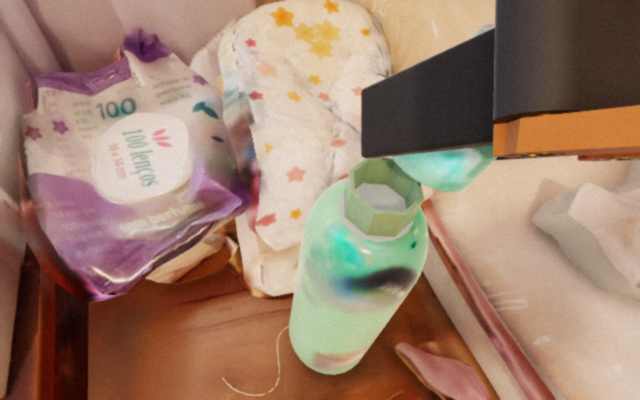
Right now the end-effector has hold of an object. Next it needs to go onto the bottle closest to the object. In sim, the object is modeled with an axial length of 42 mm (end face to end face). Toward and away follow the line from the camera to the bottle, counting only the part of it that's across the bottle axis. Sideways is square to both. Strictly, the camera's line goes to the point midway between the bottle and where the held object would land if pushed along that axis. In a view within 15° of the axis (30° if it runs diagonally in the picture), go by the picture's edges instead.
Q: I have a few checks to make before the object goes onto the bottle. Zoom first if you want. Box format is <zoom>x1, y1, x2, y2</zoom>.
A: <zoom>280, 30, 530, 280</zoom>
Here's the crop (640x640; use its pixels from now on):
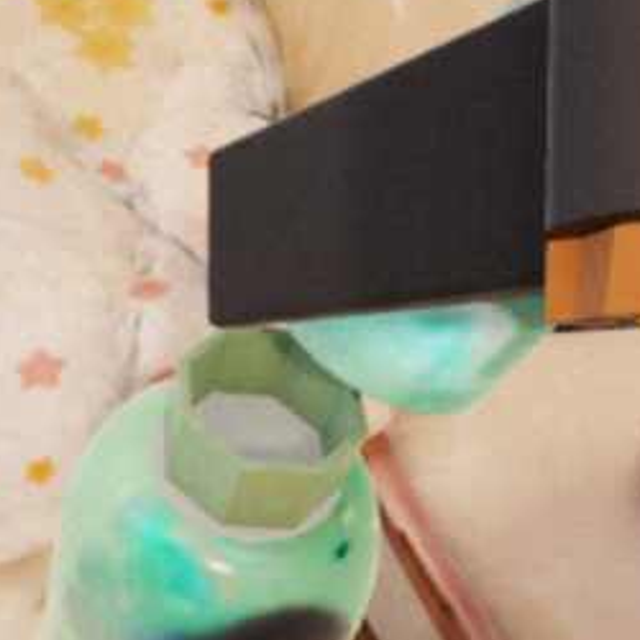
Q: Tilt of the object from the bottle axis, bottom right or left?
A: left
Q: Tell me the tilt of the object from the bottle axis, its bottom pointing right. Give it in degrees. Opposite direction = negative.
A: -11
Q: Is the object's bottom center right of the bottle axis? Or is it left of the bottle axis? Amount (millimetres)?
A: right, 8.9 mm
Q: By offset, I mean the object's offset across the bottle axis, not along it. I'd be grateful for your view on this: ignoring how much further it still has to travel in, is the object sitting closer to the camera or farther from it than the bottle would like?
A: farther
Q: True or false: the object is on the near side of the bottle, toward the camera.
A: False
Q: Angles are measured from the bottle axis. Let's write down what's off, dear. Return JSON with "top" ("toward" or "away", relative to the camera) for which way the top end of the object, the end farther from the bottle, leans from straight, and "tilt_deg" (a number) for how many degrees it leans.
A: {"top": "away", "tilt_deg": 9}
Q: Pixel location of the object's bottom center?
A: (378,318)
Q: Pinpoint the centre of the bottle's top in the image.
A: (272,394)
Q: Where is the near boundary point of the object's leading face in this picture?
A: (354,392)
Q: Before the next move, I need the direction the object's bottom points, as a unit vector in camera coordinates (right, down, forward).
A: [-0.35, 0.61, 0.71]
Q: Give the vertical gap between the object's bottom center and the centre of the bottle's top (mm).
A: 14.6 mm
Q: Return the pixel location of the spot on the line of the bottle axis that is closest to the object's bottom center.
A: (300,323)
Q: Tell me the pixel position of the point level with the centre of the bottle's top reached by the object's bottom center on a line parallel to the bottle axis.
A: (344,389)
